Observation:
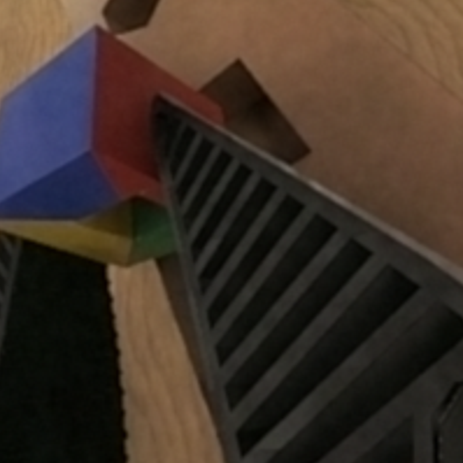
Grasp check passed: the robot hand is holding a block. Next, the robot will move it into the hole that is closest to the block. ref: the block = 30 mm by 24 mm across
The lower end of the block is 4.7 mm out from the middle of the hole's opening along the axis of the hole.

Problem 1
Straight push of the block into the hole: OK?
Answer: No. Tilt the block's tail end 3 deg toward the bottom of the picture and 12 deg to the near side, pivoting on its leading end. Turn it 15 deg counterclockwise, as seen from its tail end. Shift the block 11.3 mm toward the top of the picture and 2.7 mm to the near side. Then guide it straight in.
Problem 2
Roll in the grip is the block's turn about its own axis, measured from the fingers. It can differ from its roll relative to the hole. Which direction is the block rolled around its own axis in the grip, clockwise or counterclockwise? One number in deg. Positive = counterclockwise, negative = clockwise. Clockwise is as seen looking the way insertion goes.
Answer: -1
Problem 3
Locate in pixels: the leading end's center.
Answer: (174, 186)
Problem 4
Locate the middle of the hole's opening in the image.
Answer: (213, 143)
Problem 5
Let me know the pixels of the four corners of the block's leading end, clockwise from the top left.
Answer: (123, 159), (221, 106), (248, 225), (125, 269)
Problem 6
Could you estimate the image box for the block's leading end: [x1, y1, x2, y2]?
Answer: [123, 106, 248, 269]
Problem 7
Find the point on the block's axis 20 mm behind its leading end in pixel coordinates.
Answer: (104, 151)
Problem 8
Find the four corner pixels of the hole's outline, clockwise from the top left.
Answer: (139, 136), (239, 56), (312, 151), (184, 242)
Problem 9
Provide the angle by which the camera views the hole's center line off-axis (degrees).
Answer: 30
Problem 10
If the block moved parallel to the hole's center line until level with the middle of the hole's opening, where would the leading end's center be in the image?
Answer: (186, 190)
